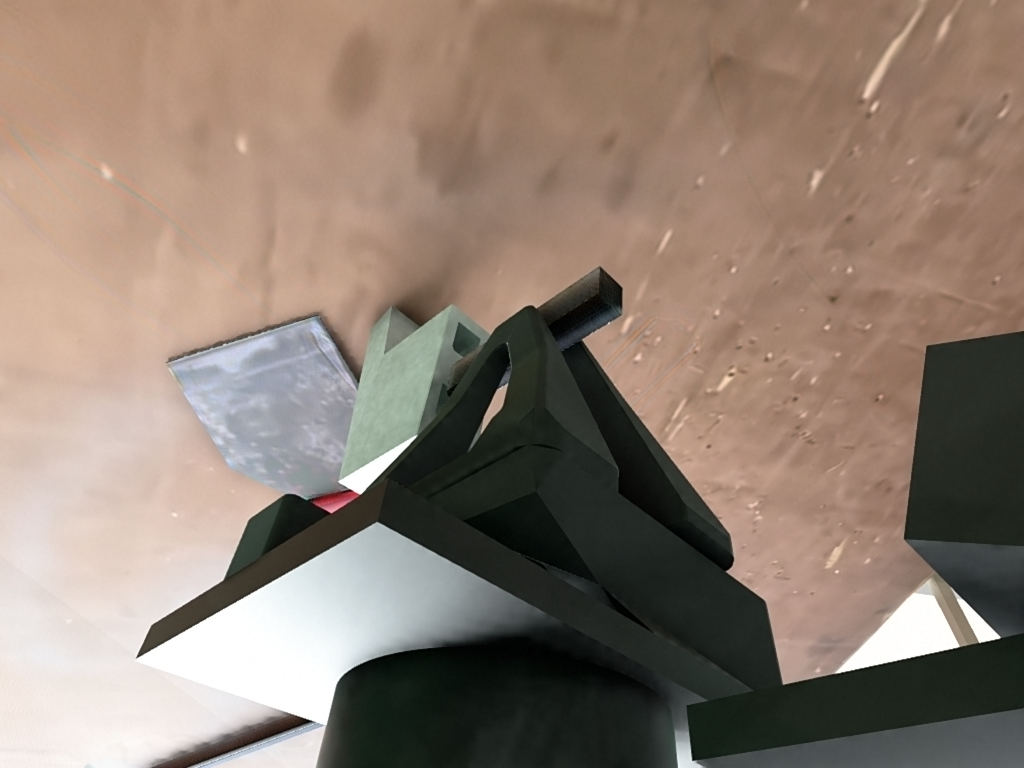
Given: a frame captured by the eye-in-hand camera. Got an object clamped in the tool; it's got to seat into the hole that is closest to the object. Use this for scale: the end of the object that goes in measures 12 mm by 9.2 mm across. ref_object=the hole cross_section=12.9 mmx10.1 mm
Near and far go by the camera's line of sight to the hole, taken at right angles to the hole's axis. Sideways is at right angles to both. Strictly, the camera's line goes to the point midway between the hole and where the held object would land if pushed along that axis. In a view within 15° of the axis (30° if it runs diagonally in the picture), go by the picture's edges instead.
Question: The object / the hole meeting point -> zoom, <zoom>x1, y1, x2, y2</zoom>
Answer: <zoom>400, 320, 550, 470</zoom>
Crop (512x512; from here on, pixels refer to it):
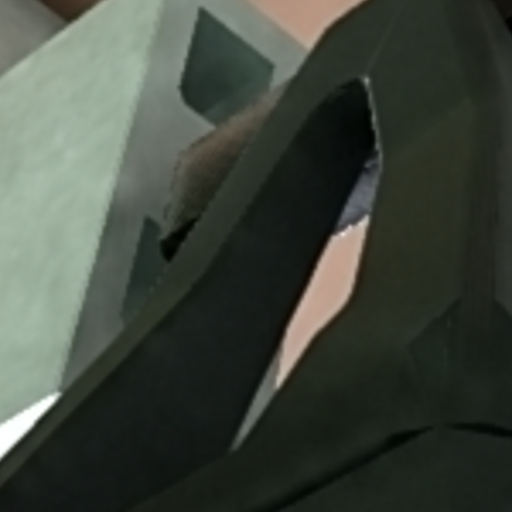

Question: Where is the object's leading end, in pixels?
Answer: [206, 228]

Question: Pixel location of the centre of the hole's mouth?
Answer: [175, 299]

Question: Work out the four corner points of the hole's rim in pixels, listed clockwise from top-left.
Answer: [145, 214], [229, 274], [204, 386], [116, 325]

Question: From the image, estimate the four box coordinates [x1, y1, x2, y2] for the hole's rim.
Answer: [116, 214, 229, 386]

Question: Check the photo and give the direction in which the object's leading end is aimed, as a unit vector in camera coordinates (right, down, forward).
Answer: [-0.70, 0.40, 0.59]

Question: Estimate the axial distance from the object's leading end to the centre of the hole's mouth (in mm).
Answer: 4.0 mm

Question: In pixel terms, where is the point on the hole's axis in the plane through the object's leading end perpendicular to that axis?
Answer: [204, 281]

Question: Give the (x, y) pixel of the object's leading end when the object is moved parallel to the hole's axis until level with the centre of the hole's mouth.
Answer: [177, 247]

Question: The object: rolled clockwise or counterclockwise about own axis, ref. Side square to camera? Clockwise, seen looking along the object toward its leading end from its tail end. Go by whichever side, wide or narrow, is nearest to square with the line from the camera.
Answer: counterclockwise

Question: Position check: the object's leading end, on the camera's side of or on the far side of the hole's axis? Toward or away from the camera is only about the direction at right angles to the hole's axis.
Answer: far side

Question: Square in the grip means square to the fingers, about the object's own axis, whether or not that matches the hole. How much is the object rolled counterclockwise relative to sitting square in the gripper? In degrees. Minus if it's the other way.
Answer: 1

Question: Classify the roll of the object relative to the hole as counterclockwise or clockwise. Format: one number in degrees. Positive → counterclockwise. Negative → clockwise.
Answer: 1

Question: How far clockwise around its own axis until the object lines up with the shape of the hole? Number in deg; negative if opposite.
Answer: 1

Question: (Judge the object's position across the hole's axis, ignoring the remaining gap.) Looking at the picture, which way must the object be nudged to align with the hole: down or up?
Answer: Down

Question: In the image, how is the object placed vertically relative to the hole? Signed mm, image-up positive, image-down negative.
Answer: +3.8 mm

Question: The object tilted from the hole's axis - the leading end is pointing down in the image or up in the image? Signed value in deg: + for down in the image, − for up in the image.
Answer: 0

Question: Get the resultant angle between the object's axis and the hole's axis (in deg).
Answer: 1 degree
